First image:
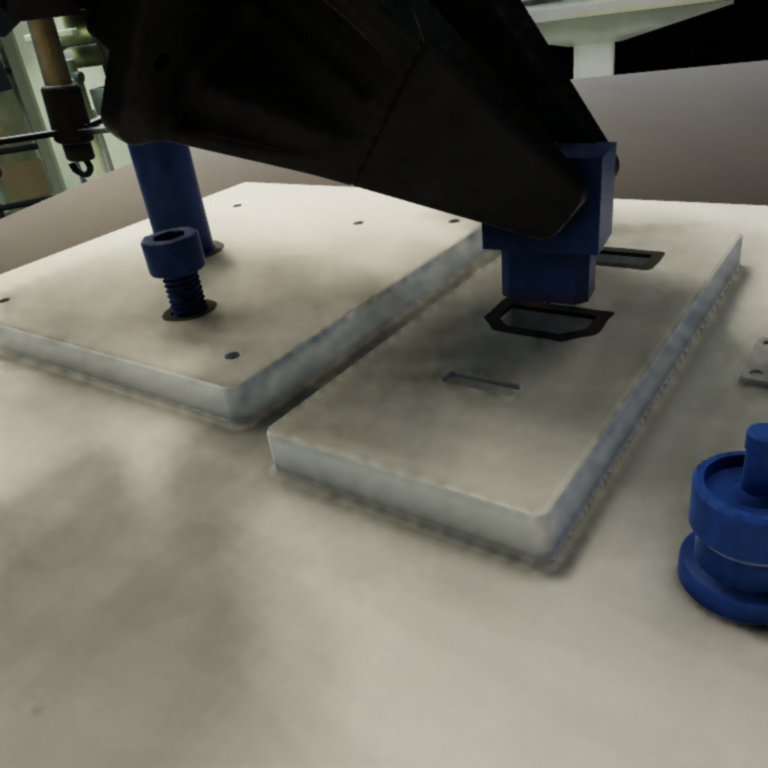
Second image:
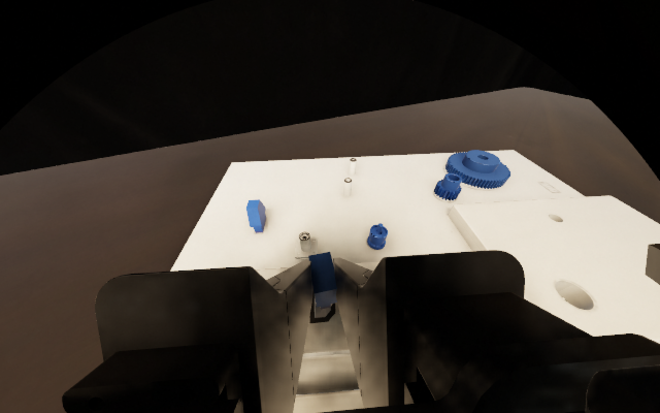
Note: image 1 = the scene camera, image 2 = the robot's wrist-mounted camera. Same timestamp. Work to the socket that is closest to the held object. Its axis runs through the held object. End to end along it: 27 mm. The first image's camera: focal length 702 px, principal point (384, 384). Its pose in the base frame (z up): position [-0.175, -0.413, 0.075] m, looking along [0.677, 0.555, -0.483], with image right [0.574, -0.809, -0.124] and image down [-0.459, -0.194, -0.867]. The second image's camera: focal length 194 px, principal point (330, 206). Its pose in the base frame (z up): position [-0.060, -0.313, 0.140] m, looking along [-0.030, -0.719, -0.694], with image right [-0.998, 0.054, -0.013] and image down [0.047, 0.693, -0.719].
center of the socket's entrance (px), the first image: (543, 319)
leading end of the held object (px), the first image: (546, 294)
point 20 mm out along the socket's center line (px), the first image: (541, 220)
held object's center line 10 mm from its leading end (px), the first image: (547, 243)
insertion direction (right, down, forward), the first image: [0.12, 0.87, 0.48]
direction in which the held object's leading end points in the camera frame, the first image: [0.11, 0.87, 0.49]
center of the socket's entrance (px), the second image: (322, 300)
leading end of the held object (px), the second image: (324, 293)
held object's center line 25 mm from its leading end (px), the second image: (322, 272)
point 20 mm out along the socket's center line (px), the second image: (320, 286)
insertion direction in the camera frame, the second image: [0.01, 0.72, 0.69]
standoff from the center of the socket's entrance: 6.4 mm
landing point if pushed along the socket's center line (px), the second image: (325, 297)
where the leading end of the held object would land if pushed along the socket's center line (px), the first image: (547, 324)

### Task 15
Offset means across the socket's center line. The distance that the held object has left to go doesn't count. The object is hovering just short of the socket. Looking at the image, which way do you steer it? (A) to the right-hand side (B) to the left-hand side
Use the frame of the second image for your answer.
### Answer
B

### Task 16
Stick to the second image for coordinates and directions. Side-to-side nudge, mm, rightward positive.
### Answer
-2.0 mm

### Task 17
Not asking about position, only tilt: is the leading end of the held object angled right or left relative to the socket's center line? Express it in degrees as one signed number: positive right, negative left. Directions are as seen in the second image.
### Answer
0

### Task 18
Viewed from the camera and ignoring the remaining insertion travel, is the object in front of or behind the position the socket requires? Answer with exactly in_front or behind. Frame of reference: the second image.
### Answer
behind

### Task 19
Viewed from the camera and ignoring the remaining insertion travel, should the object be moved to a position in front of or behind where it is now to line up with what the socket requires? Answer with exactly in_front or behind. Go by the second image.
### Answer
in_front

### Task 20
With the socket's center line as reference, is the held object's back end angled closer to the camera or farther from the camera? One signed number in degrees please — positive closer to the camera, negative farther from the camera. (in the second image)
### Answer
-1

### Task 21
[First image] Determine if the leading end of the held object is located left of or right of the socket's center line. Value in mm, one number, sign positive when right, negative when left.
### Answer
0.8
